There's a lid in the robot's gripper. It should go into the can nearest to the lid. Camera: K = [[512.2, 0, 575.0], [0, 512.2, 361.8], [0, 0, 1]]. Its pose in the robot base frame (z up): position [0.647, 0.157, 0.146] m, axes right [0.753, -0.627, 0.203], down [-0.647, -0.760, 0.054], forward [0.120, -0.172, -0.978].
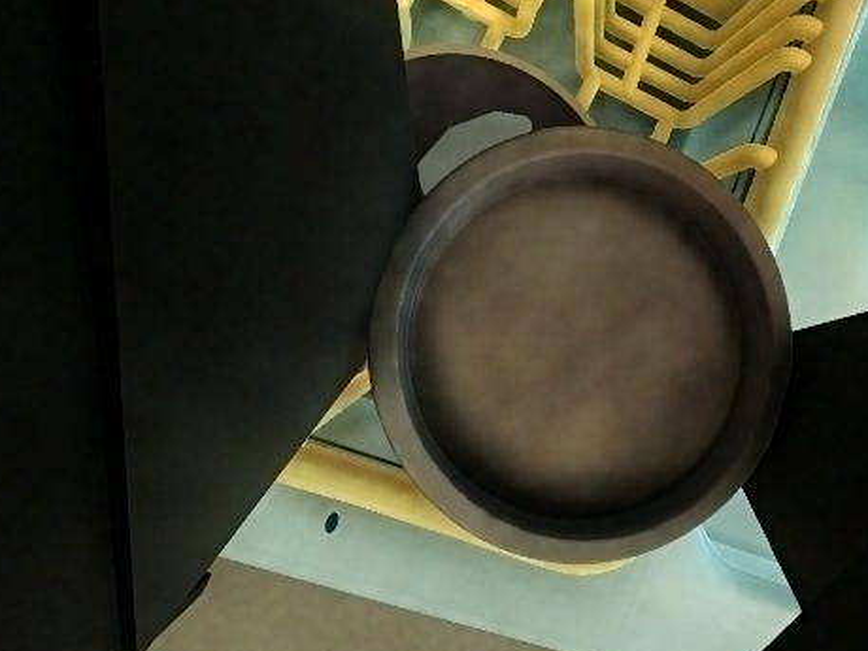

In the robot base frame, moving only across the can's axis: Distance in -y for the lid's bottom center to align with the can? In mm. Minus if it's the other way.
-32.2

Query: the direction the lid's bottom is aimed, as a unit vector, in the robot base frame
[-0.03, 0.02, -1.00]

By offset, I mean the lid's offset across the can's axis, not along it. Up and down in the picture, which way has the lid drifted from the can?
Down

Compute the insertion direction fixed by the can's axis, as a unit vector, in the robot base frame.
[0.00, 0.00, -1.00]

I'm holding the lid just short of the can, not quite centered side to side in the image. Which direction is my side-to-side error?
Rightward.

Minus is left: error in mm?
19.0 mm

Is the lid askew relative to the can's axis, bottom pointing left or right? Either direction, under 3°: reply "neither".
neither

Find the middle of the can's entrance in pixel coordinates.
x=469, y=211

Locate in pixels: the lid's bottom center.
x=587, y=349

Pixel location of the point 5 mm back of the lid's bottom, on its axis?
x=595, y=349

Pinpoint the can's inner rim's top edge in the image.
x=467, y=54

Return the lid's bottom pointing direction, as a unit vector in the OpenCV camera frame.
[-0.23, -0.05, 0.97]

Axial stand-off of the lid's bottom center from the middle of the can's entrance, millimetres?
Unclear when looking along the axis: probably 14 to 26 mm. A side view would settle it.

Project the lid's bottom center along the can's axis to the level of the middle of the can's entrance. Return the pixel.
x=565, y=346

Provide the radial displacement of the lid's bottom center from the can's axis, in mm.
32.3 mm
